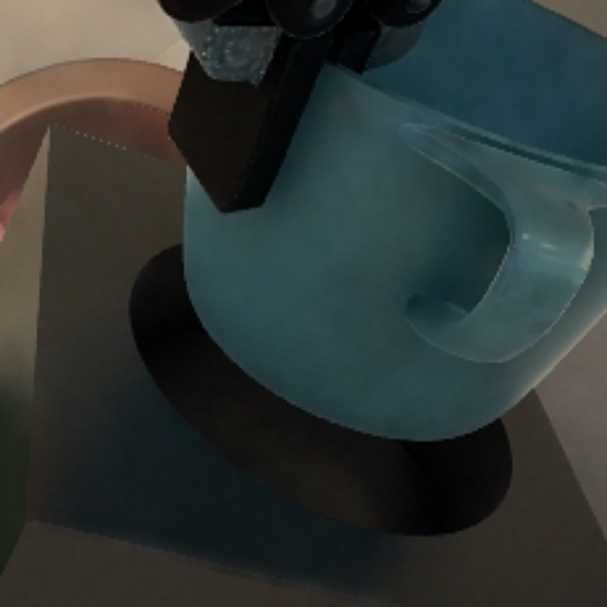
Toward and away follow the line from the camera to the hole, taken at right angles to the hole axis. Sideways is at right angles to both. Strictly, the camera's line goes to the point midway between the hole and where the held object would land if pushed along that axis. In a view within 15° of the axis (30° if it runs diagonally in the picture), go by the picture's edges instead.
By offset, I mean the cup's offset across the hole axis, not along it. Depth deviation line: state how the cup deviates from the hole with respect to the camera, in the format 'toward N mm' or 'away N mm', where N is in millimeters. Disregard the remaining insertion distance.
away 5 mm

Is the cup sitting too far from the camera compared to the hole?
Yes

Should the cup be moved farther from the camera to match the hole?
No

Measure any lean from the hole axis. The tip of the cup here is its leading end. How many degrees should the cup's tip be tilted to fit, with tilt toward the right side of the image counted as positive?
-5.1°
